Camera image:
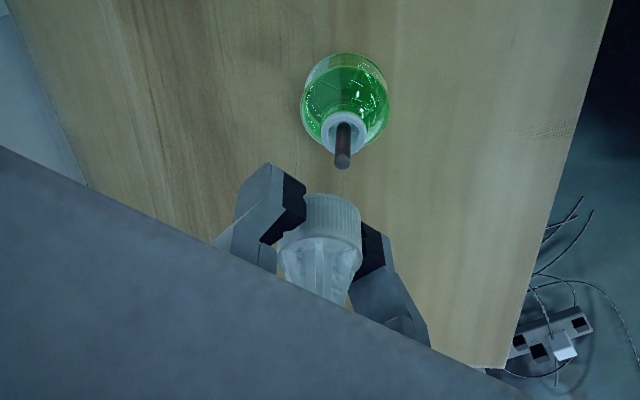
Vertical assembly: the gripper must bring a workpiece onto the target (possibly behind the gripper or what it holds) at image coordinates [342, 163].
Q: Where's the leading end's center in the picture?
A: (319, 220)
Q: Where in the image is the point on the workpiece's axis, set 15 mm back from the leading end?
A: (319, 255)
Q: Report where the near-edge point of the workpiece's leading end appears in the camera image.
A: (321, 191)
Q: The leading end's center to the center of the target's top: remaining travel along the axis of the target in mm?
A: 38 mm
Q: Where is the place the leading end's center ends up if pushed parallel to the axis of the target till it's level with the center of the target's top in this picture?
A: (325, 164)
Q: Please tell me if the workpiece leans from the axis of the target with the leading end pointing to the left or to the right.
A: left
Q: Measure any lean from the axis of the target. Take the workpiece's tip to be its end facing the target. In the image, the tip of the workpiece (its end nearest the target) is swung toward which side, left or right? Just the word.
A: left
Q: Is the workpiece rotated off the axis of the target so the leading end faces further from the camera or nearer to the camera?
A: nearer
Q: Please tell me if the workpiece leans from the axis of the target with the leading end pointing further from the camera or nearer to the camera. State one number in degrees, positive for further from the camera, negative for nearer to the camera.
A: -12
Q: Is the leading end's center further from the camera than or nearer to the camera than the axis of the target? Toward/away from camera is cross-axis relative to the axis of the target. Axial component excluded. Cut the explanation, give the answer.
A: further
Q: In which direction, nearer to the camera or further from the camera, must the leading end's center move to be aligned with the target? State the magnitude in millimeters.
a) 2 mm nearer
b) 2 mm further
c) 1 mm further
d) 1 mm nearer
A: d
